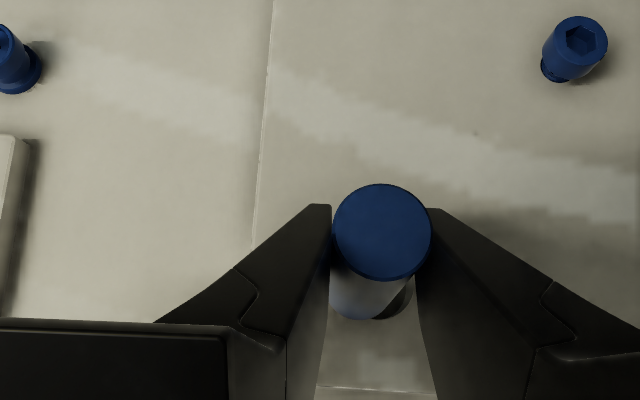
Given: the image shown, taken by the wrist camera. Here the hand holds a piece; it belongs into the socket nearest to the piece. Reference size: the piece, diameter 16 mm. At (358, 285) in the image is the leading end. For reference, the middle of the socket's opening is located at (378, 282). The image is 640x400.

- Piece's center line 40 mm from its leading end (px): (376, 244)
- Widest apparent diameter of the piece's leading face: 69 px
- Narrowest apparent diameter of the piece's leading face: 67 px
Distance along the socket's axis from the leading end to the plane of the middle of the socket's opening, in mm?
Can't tell exactly when looking along the axis: about 0 to 11 mm. A side view would settle it.
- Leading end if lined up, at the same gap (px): (378, 282)
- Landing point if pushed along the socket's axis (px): (358, 286)
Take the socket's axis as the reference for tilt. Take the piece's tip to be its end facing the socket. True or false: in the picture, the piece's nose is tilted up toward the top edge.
False
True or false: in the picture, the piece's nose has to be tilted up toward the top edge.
True
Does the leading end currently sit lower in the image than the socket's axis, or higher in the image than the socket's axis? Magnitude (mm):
Lower, 0.8 mm
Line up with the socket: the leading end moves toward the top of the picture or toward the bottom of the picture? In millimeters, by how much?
Up, 0.8 mm
